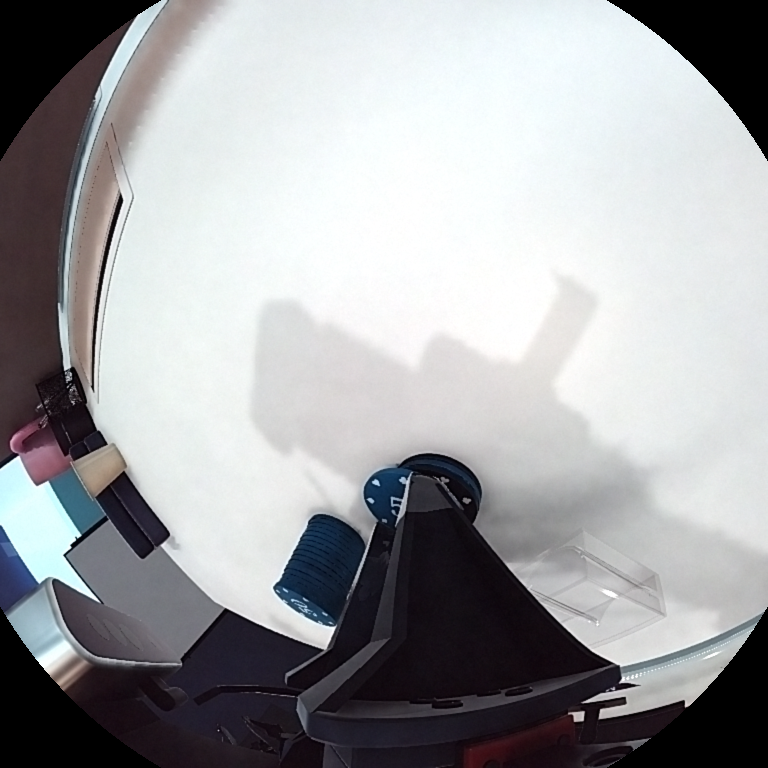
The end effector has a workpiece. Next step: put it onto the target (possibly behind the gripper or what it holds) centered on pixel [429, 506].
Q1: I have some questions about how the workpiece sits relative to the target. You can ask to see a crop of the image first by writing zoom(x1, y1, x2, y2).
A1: zoom(300, 390, 520, 610)
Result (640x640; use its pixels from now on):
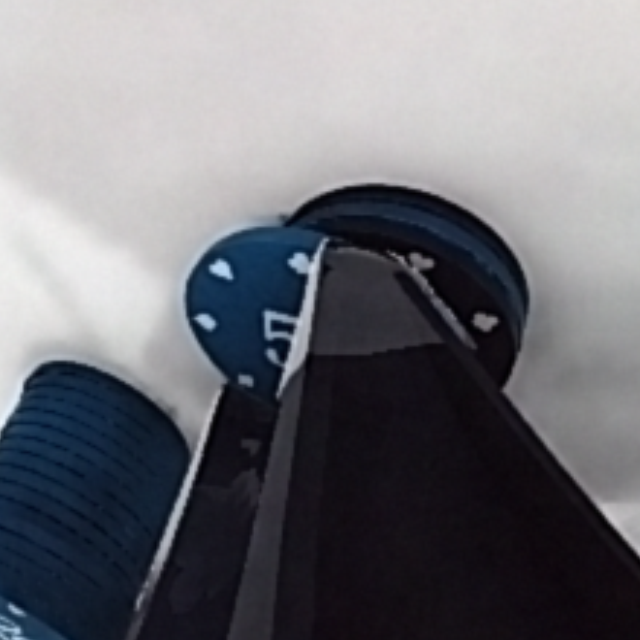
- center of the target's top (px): (376, 338)
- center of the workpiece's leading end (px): (321, 333)
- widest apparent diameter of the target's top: 274 px
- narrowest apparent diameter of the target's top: 183 px
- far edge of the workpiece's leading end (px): (293, 402)
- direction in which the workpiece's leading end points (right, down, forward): [0.43, -0.44, 0.79]
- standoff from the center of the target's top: 3.9 mm
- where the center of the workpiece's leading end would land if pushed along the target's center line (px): (330, 314)
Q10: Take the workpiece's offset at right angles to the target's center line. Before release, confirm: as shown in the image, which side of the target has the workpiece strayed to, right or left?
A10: Left
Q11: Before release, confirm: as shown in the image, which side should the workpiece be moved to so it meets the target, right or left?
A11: Right
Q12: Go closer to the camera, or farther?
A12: Farther.
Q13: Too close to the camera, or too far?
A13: Too close.
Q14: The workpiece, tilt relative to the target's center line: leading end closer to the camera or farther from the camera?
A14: closer
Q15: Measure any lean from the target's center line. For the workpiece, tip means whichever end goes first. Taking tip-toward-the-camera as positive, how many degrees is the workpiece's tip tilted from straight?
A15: 3 degrees
